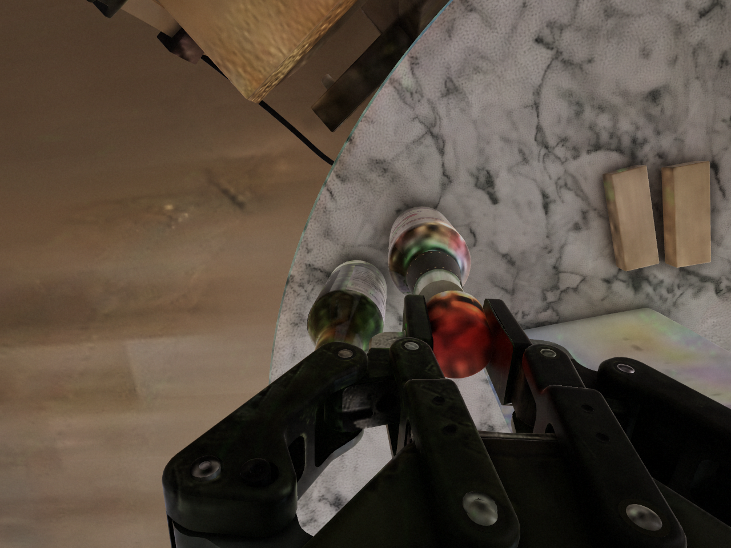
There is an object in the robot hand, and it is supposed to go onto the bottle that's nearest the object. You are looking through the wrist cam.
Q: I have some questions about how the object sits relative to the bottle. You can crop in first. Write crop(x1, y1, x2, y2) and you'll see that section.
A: crop(380, 250, 520, 390)
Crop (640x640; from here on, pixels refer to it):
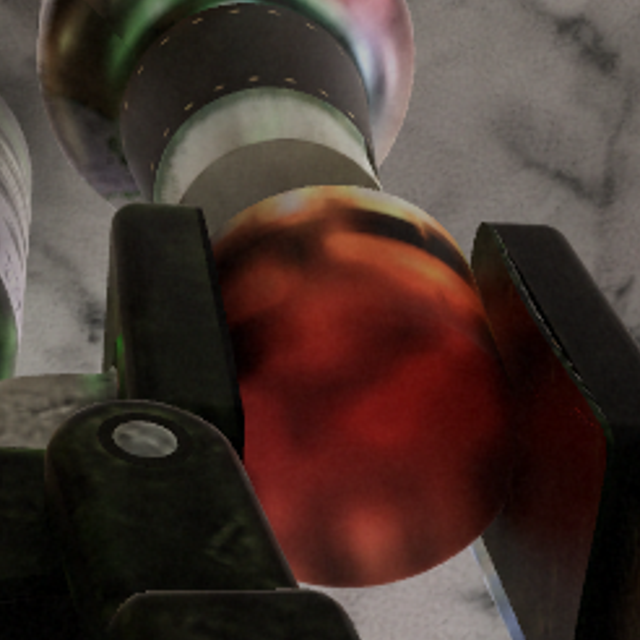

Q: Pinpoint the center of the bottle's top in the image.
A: (282, 249)

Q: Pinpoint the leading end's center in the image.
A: (325, 318)

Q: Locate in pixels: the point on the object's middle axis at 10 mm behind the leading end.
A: (342, 383)

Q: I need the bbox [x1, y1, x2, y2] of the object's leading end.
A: [175, 184, 477, 443]

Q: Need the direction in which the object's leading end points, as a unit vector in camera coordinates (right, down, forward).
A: [0.04, -0.41, 0.91]

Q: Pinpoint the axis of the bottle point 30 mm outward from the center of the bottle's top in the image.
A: (319, 369)

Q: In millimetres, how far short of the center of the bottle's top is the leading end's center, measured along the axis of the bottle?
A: 20.0 mm

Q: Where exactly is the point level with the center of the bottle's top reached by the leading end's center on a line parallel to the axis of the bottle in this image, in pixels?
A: (299, 242)

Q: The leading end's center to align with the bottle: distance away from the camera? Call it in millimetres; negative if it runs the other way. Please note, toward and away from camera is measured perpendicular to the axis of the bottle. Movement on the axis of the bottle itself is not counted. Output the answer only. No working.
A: +0.1

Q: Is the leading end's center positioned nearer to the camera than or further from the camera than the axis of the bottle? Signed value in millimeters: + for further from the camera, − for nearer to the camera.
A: -0.1

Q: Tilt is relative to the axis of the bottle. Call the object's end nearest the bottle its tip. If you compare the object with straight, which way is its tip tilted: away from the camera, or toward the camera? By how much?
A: Toward the camera, 10 degrees

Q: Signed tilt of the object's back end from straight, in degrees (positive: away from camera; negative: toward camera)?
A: +10°

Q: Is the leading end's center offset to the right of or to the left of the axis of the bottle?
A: Right

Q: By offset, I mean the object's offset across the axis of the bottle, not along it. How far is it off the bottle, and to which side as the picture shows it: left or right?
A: 1.7 mm to the right
